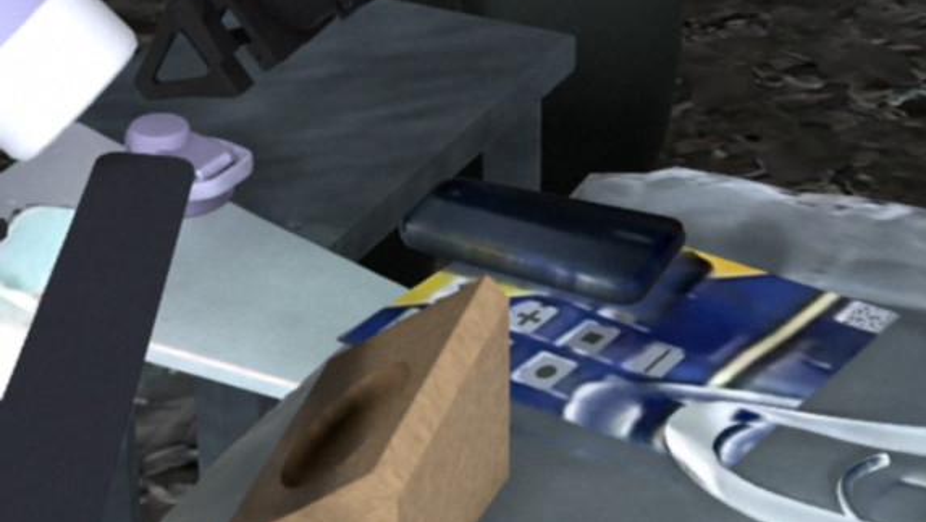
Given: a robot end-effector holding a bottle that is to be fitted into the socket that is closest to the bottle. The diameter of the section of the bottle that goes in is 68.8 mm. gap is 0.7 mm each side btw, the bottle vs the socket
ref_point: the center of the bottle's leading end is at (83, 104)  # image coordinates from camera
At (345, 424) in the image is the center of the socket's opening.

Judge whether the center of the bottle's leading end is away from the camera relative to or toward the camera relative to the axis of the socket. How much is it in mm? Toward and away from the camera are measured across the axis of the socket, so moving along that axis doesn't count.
Can't tell exactly from this view: somewhere between 5 mm away and 15 mm away. A closer look or another angle would help.

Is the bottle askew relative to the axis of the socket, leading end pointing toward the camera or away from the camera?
toward

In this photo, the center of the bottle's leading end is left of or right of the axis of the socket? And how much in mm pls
right, 13 mm

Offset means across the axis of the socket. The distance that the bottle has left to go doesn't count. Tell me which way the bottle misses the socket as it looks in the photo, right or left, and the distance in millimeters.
Right, 13 millimeters

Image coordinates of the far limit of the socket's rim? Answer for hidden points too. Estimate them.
(328, 406)

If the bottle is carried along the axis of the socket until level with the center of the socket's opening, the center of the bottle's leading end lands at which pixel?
(362, 394)

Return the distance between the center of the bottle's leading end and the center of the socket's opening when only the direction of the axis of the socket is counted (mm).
165 mm

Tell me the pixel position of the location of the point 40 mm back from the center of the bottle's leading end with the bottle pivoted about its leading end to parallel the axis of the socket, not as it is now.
(12, 31)

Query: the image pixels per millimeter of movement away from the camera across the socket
0.7

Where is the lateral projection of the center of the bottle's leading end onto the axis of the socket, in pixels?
(62, 132)

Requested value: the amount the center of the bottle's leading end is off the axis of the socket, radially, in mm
18 mm
